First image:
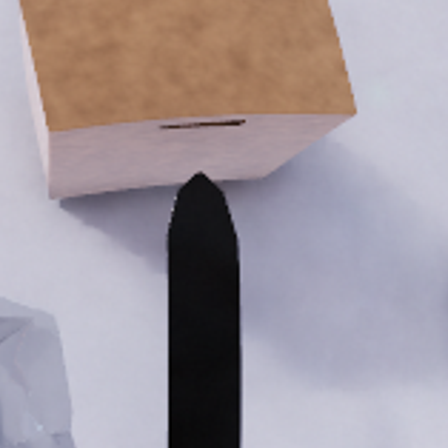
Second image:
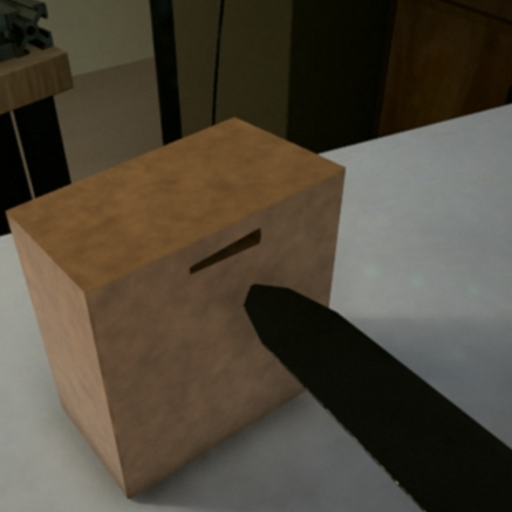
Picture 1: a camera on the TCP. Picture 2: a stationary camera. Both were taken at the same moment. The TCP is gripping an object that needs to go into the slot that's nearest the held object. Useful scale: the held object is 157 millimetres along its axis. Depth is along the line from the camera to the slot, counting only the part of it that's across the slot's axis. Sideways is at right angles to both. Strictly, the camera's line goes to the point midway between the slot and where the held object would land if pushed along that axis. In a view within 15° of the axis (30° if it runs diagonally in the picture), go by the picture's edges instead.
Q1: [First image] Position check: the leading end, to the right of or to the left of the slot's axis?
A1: left
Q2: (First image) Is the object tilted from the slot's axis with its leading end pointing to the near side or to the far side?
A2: far side
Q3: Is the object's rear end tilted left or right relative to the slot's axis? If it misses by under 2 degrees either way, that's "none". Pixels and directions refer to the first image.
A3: left
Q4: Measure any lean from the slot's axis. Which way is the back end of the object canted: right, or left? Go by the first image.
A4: It's canted left.
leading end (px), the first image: (200, 172)
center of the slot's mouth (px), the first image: (201, 125)
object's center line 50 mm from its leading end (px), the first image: (203, 390)
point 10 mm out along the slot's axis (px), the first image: (209, 166)
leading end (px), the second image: (252, 285)
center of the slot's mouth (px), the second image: (226, 254)
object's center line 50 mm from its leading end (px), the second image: (448, 465)
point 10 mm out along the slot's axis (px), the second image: (257, 276)
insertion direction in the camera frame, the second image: [-0.50, -0.50, 0.71]
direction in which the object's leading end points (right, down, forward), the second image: [-0.35, -0.51, 0.79]
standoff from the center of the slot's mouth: 11.2 mm
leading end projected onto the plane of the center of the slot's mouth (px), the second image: (217, 259)
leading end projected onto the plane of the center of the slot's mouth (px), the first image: (190, 126)
